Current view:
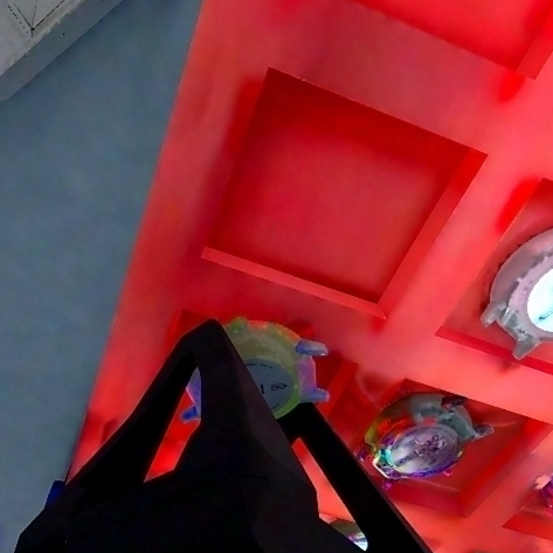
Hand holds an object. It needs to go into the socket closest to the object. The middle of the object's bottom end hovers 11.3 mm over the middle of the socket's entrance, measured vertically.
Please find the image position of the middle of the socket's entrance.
(243, 398)

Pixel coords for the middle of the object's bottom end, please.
(247, 367)

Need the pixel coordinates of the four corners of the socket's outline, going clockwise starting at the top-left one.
(182, 307), (360, 363), (292, 471), (138, 430)

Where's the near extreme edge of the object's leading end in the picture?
(243, 317)

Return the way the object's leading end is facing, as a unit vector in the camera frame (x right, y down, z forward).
[-0.03, -0.64, 0.77]

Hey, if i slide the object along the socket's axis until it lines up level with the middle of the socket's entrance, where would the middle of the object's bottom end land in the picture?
(245, 349)

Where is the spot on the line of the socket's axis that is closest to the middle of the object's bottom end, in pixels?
(245, 418)

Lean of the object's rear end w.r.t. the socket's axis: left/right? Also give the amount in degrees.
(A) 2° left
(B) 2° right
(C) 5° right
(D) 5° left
B

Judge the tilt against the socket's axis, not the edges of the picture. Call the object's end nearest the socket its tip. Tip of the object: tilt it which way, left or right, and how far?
2° to the right

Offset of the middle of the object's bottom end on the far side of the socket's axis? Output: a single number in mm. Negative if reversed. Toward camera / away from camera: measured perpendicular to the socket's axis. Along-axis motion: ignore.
-22

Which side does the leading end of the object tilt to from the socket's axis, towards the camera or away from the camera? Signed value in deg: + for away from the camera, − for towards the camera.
-8
